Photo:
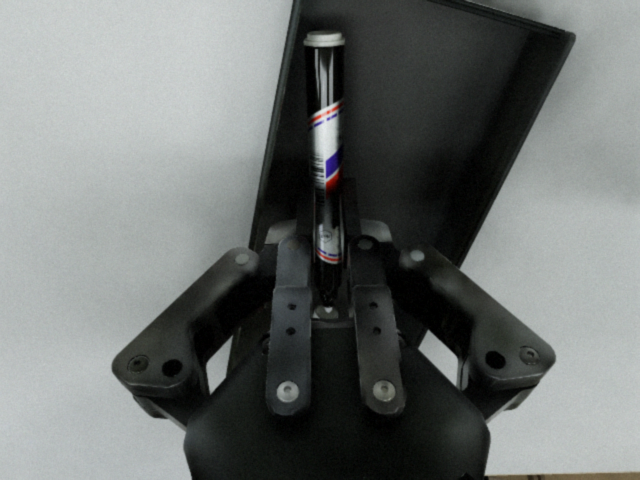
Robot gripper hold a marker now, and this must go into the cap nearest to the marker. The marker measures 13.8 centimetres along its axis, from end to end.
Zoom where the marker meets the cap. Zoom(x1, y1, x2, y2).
zoom(280, 240, 380, 340)
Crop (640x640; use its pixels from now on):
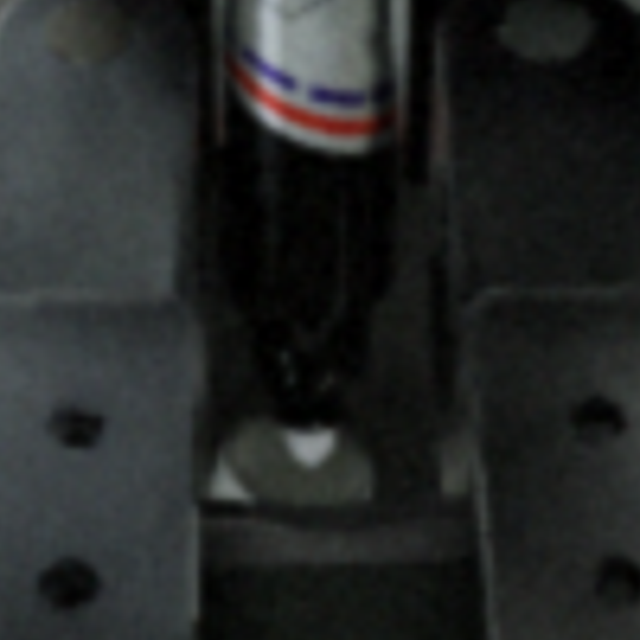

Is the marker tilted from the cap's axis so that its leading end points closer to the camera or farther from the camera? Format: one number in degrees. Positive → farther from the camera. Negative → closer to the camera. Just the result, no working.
3

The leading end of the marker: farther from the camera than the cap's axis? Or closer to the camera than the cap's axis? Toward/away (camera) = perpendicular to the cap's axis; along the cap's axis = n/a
Closer

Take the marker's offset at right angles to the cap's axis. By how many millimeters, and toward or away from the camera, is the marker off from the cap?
5.0 mm toward the camera.
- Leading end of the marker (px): (310, 461)
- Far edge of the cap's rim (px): (311, 420)
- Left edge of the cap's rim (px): (235, 440)
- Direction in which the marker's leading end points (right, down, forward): [0.02, 0.84, 0.54]
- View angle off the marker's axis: 48 degrees
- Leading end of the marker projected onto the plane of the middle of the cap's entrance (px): (297, 501)
